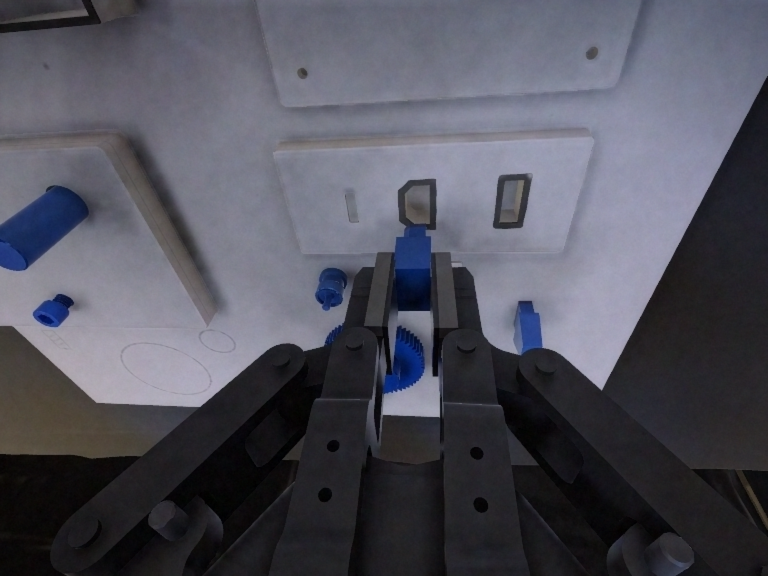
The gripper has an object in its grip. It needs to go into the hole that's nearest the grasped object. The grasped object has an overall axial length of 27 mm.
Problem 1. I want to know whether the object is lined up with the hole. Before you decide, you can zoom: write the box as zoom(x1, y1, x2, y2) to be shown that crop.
zoom(310, 160, 490, 340)
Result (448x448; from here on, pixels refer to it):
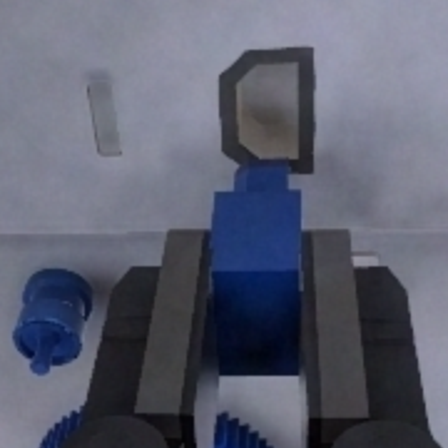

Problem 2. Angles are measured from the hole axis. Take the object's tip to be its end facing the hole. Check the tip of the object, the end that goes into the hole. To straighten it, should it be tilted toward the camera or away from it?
Away from it

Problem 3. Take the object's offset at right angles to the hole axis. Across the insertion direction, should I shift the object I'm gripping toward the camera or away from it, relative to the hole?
I should shift it toward the camera.

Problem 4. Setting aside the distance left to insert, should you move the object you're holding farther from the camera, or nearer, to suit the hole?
Nearer
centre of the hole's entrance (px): (268, 114)
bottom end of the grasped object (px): (263, 201)
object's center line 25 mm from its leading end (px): (258, 317)
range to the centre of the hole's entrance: 16.4 cm
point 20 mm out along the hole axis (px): (264, 185)
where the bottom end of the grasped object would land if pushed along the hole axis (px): (266, 143)
